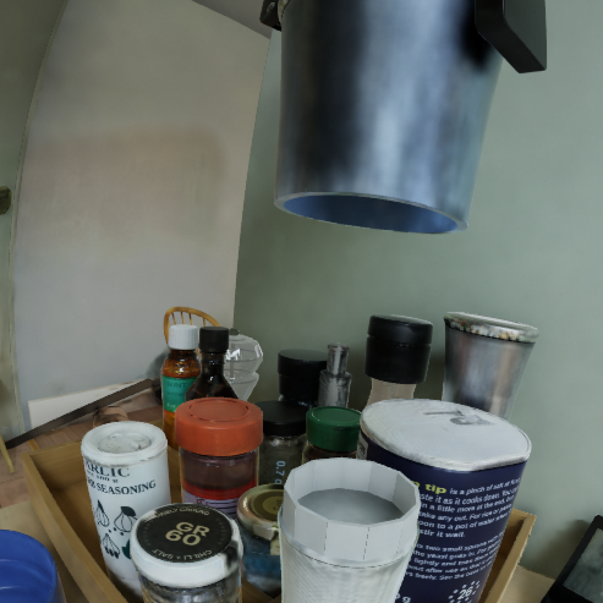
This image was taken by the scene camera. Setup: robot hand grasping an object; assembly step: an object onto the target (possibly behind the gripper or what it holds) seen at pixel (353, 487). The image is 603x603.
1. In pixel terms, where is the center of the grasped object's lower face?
[370, 215]

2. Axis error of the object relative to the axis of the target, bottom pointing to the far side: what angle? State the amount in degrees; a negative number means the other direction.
-1

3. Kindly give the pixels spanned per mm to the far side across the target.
1.5

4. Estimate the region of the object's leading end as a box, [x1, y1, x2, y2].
[273, 192, 467, 234]

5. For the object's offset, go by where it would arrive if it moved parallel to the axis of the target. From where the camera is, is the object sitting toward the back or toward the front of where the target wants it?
front

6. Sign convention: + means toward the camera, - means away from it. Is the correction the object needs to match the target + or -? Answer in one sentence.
The correction is -.

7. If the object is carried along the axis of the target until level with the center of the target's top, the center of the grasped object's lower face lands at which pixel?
[336, 503]

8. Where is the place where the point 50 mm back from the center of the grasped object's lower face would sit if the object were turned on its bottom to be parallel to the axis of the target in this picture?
[390, 47]

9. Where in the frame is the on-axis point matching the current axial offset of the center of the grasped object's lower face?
[387, 223]

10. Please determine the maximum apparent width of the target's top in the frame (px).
136 px

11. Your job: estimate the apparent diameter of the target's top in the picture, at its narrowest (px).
67 px

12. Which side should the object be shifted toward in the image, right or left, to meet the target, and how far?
Right, 4.6 mm

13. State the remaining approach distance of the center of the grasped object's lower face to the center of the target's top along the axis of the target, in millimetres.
80.2 mm

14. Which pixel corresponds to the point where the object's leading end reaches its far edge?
[370, 229]
